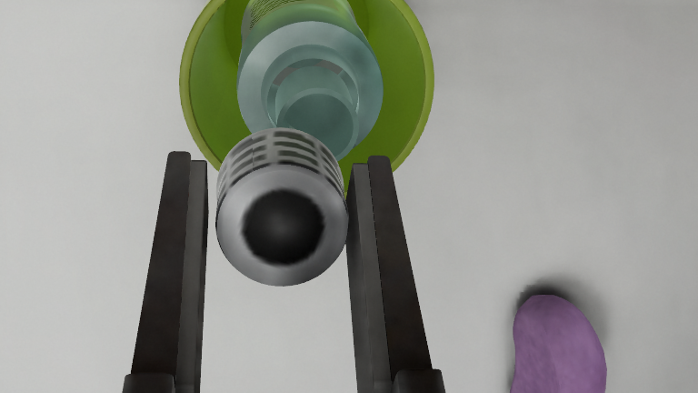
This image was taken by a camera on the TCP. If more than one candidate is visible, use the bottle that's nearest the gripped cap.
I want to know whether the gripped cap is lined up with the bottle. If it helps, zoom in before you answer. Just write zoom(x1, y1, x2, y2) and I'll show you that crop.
zoom(170, 40, 420, 290)
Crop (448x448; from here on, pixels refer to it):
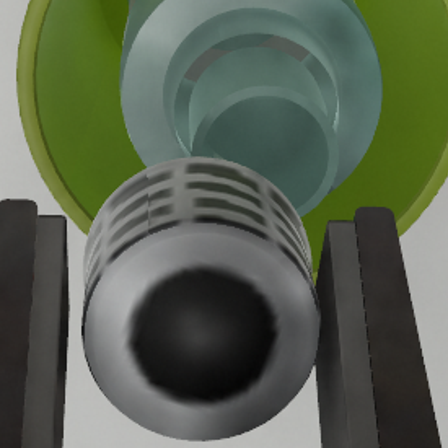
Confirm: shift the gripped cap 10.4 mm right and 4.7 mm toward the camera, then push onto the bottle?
No. Tilt the gripped cap's rear end 4.2° away from the camera, pivoting on its leading end. Then make that move, and push it straight on.
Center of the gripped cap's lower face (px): (198, 267)
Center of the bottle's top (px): (265, 157)
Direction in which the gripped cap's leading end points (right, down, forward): [-0.10, -0.32, 0.94]
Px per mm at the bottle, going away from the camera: 7.0
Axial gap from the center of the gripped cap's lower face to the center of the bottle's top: 23.5 mm
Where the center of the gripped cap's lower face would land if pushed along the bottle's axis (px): (193, 200)
